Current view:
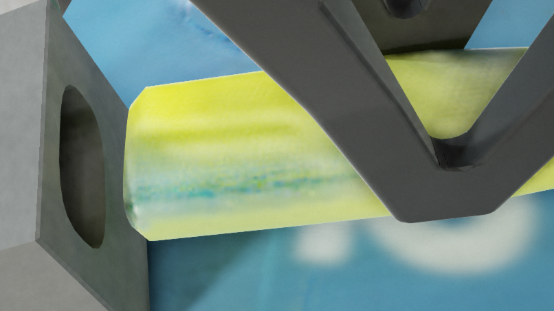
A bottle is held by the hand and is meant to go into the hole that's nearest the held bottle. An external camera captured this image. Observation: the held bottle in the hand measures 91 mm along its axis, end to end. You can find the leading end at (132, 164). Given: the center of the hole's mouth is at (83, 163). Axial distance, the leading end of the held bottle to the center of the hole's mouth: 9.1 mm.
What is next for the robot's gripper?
Swing the bottle's back end 10 deg toward the top of the picture and 4 deg to the near side, pivoting on its leading end. Shift the bottle 2.5 mm toward the top of the picture and 2.1 mm to the far side. Then push it straight in.
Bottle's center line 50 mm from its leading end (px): (442, 128)
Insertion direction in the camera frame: [-0.92, 0.29, 0.26]
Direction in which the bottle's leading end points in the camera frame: [-0.97, 0.12, 0.20]
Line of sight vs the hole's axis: 69 deg
